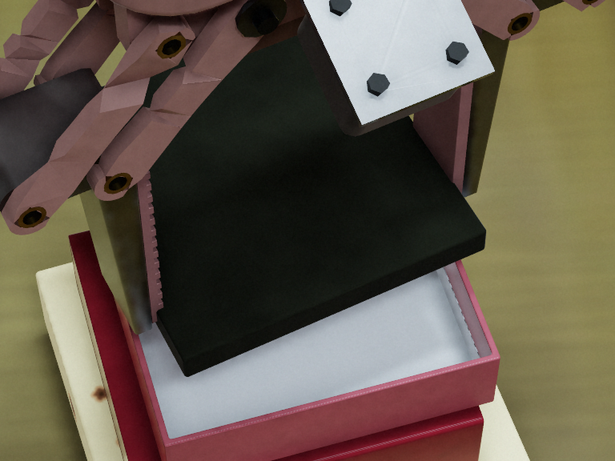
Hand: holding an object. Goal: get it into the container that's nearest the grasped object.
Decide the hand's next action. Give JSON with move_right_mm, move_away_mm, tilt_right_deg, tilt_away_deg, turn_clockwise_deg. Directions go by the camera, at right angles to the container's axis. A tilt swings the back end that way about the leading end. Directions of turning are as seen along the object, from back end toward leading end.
{"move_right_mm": 4.8, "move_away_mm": -9.6, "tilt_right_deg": 1, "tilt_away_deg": -1, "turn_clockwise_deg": 10}
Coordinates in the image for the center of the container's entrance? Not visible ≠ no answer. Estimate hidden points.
(283,254)
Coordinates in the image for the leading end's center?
(262,187)
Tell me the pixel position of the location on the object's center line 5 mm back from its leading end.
(261,175)
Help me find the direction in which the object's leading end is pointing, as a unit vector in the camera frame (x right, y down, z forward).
[0.02, 0.57, 0.82]
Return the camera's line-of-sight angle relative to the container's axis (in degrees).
33
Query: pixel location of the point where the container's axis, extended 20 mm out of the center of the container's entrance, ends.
(282,208)
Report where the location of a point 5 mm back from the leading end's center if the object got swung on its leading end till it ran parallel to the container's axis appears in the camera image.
(261,175)
